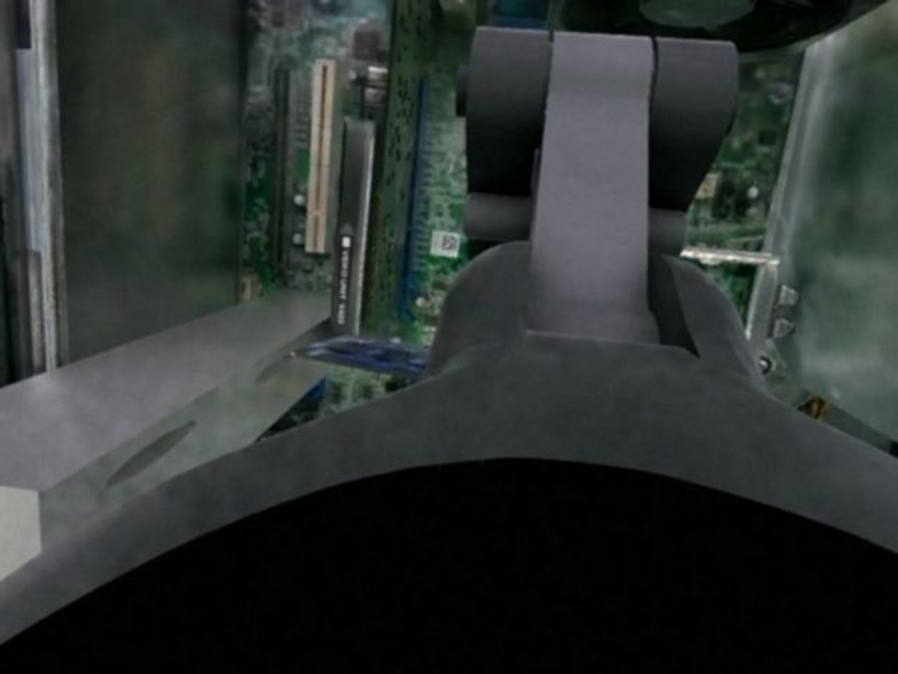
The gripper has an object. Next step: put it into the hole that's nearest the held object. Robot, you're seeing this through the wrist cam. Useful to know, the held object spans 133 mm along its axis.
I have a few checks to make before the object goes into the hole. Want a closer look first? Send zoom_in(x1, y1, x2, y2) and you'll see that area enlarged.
zoom_in(220, 230, 520, 530)
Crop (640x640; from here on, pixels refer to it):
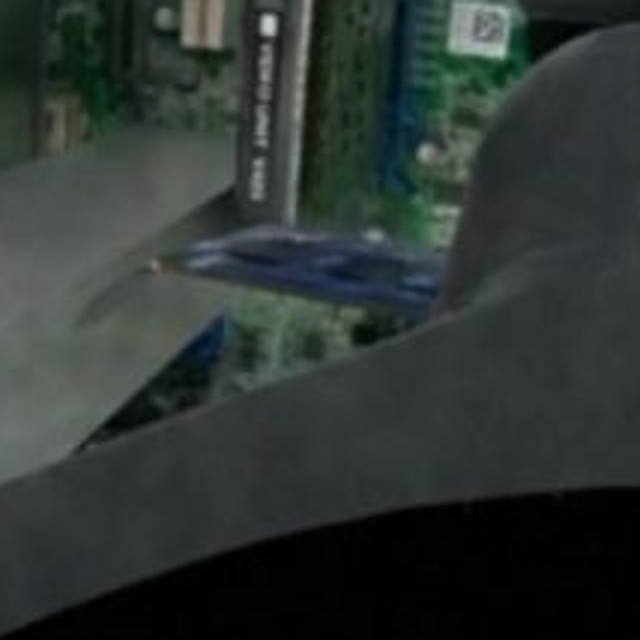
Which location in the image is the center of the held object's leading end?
(214, 243)
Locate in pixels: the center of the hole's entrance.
(116, 295)
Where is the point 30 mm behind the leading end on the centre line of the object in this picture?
(400, 278)
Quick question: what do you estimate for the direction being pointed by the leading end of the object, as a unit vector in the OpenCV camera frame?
[-0.93, -0.16, 0.34]
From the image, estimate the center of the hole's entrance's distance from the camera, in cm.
19.1 cm
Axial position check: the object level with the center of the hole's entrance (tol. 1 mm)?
no
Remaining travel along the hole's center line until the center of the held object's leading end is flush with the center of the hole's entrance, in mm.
13.1 mm
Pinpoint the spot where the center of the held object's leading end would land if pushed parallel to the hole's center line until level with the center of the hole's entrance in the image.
(127, 232)
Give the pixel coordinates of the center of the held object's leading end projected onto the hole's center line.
(204, 307)
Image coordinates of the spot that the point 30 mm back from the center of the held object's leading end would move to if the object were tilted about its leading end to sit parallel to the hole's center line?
(417, 269)
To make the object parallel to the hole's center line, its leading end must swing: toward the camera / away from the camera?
toward
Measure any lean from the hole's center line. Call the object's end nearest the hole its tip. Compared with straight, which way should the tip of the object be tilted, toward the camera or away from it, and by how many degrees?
Toward the camera, 16°
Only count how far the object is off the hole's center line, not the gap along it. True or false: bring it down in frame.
True
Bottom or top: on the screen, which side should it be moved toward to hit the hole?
bottom
